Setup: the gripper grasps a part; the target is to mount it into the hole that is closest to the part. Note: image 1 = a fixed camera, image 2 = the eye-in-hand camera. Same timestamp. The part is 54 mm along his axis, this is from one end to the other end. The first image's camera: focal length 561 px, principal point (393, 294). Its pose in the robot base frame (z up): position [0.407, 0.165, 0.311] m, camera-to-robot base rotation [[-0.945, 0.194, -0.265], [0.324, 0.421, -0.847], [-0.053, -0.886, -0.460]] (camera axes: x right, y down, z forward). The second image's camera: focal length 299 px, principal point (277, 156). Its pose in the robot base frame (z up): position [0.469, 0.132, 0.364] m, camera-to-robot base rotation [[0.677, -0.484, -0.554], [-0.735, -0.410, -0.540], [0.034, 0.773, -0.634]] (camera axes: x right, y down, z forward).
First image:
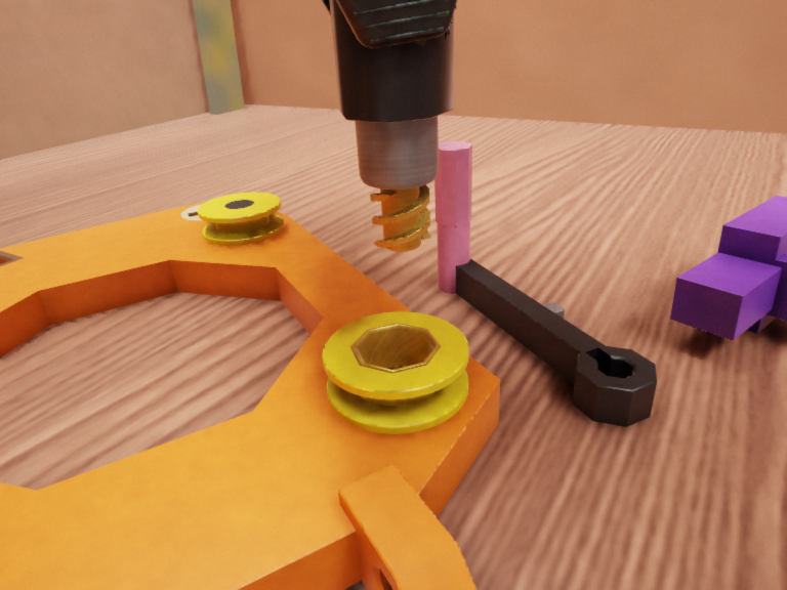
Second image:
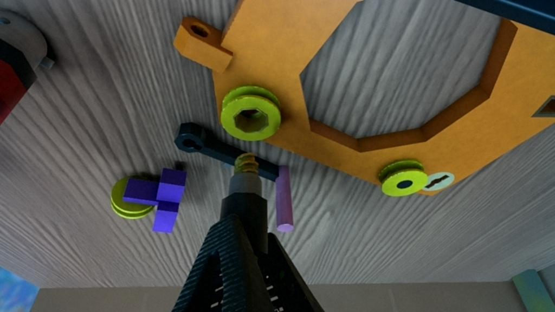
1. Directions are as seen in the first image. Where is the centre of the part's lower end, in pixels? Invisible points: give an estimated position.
(402, 244)
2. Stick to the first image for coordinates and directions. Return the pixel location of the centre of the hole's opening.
(395, 345)
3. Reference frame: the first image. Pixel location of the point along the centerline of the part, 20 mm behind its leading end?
(397, 151)
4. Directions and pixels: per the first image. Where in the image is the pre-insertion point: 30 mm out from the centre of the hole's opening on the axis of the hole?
(387, 223)
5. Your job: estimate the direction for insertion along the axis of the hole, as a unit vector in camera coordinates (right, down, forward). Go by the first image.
[0.05, 0.89, 0.46]
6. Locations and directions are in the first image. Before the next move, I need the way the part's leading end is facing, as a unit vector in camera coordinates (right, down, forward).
[0.05, 0.88, 0.47]
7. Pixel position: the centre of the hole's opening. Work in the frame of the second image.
(251, 121)
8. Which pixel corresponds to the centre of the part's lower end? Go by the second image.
(246, 157)
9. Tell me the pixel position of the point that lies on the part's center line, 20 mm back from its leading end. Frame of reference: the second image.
(245, 190)
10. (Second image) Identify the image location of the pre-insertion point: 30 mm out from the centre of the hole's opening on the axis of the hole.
(249, 163)
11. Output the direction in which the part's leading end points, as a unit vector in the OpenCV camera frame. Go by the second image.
[-0.03, -0.77, 0.64]
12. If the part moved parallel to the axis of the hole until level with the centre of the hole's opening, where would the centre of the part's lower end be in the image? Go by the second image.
(248, 125)
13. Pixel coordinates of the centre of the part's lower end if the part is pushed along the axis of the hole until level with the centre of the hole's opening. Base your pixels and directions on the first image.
(407, 341)
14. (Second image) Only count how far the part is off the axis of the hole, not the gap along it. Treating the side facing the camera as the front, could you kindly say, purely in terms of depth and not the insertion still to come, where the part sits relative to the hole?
Behind it
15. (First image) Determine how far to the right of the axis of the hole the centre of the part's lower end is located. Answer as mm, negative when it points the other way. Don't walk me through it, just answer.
2.9
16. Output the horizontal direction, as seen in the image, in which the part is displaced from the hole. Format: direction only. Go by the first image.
right
